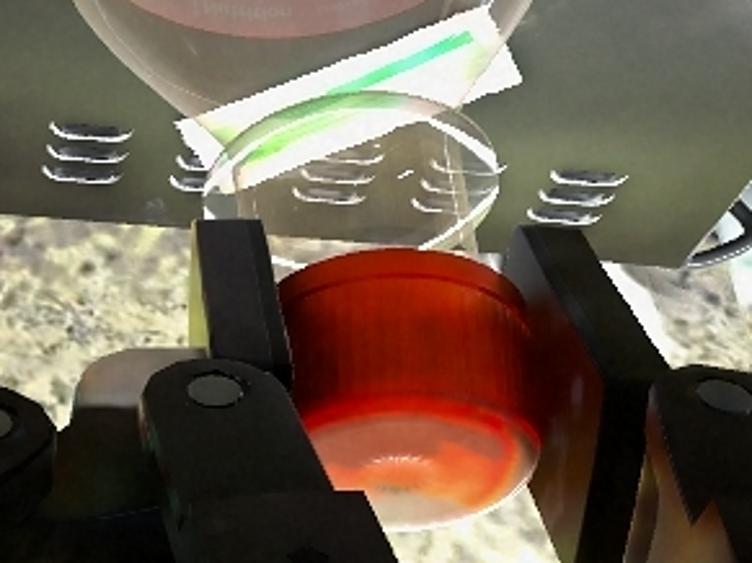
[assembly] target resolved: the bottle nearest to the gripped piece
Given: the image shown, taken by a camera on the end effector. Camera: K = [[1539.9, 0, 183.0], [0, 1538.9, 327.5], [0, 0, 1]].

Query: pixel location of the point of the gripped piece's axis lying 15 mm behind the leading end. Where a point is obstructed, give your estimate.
(395, 456)
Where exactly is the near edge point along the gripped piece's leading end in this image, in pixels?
(374, 248)
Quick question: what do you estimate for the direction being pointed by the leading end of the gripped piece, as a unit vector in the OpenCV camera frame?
[0.01, -0.83, 0.55]
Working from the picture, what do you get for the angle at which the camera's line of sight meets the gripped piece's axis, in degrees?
56.9°
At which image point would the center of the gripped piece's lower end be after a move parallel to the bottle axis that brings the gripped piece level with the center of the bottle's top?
(365, 200)
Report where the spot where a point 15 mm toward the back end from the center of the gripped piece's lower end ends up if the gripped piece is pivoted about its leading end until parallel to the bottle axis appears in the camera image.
(405, 456)
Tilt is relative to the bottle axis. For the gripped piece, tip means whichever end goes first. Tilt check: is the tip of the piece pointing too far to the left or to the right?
right
